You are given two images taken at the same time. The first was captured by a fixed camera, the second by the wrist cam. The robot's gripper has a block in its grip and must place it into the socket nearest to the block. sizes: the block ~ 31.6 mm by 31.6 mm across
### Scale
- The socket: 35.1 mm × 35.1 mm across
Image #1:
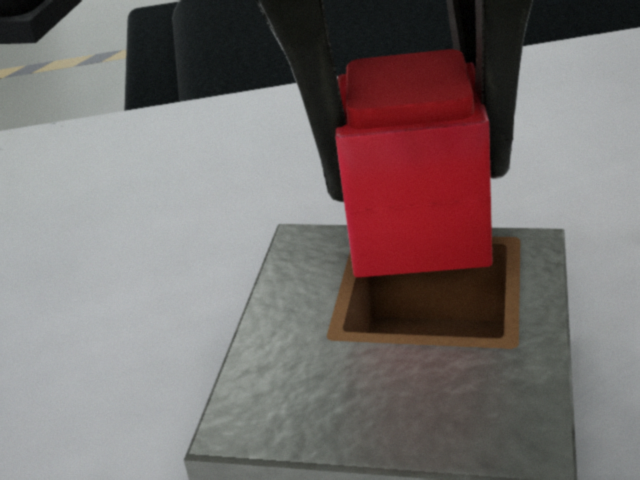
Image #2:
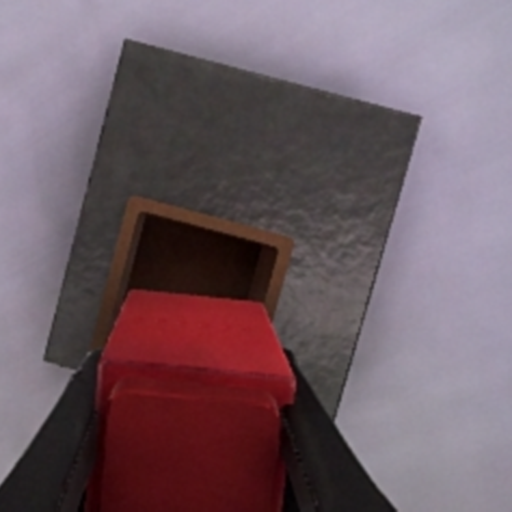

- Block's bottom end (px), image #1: [418, 233]
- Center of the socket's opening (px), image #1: [428, 285]
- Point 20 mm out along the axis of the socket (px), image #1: [425, 213]
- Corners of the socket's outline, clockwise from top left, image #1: [364, 241], [507, 244], [503, 338], [341, 331]
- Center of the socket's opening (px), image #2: [190, 298]
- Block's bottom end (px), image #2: [189, 362]
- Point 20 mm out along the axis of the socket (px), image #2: [188, 329]
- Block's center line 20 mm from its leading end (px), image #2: [188, 408]
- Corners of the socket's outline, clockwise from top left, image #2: [139, 210], [279, 247], [241, 384], [103, 347]
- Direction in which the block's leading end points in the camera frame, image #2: [0.00, -0.05, 1.00]
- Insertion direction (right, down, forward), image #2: [0.02, -0.05, 1.00]
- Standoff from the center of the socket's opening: 6.0 mm
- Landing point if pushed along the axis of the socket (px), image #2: [190, 351]
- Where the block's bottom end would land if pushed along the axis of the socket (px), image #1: [419, 253]
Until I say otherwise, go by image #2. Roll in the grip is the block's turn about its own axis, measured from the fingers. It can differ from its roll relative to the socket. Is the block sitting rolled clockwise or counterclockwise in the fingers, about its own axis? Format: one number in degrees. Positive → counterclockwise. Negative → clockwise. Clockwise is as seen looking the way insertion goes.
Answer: -6
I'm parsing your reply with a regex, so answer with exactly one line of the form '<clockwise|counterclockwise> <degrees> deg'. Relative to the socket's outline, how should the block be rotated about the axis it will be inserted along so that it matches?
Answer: clockwise 9 deg
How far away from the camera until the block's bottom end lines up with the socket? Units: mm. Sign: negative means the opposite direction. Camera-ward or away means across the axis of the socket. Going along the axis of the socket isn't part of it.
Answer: -13.2
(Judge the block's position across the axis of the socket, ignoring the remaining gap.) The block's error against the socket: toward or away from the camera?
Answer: Away
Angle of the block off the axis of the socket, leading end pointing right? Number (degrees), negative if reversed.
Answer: -1
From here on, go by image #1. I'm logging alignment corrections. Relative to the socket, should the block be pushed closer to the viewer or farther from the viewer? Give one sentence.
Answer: It should be pushed closer to the viewer.
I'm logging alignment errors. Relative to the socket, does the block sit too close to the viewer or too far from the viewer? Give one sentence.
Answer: It sits too far from the viewer.
